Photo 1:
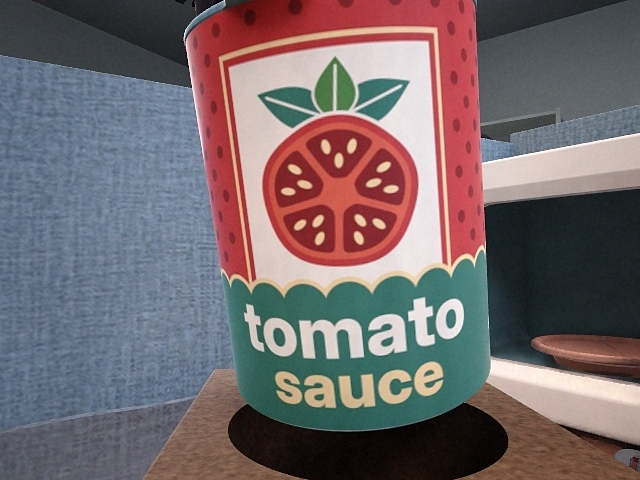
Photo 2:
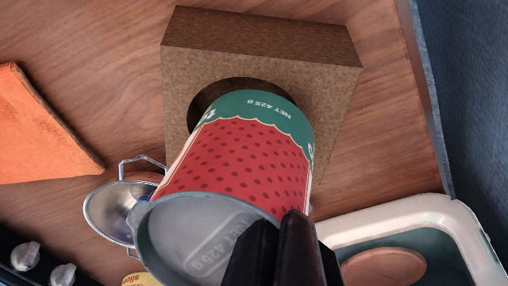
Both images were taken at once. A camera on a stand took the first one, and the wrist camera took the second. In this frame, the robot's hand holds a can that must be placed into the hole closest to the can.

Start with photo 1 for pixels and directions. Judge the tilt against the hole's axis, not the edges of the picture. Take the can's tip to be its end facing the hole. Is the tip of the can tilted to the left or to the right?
The tip is tilted to the right.

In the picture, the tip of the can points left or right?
right

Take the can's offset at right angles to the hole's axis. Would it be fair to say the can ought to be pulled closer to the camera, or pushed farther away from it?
pulled

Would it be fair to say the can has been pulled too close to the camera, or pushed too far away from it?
pushed

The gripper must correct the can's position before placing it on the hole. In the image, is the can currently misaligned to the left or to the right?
To the left

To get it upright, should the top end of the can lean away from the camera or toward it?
away

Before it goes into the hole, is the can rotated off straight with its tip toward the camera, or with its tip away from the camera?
It's rotated with its tip away from the camera.

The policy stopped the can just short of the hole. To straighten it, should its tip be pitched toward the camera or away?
Its tip should be pitched toward the camera.
